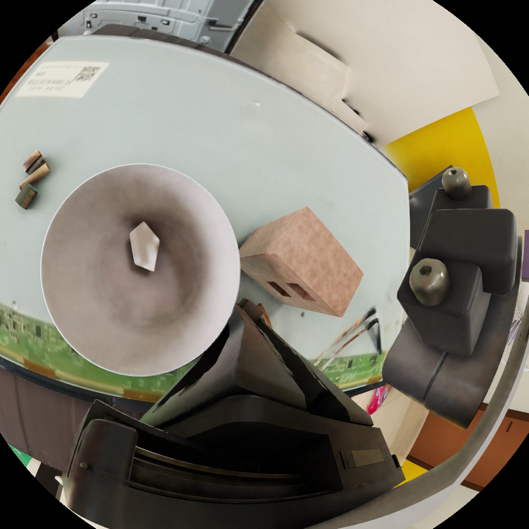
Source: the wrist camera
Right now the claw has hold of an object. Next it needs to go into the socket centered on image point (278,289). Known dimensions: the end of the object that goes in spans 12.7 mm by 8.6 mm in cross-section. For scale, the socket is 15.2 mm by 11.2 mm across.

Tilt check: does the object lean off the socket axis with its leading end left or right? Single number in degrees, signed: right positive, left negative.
2

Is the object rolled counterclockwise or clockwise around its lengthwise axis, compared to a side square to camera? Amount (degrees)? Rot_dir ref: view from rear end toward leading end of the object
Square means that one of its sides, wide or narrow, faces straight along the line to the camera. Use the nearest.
Clockwise, 26°

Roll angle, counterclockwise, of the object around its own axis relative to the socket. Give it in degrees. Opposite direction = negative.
-3

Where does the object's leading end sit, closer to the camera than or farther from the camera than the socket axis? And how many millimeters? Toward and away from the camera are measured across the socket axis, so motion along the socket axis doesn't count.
Hard to tell from this view: somewhere between 9.0 mm closer and 2.0 mm farther. I'd look again from closer, or from another side.
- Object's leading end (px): [253, 304]
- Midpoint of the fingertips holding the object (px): [242, 318]
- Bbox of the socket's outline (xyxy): [265, 281, 292, 297]
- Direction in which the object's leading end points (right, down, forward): [0.59, -0.77, 0.23]
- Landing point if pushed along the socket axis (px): [270, 281]
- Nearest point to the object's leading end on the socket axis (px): [263, 311]
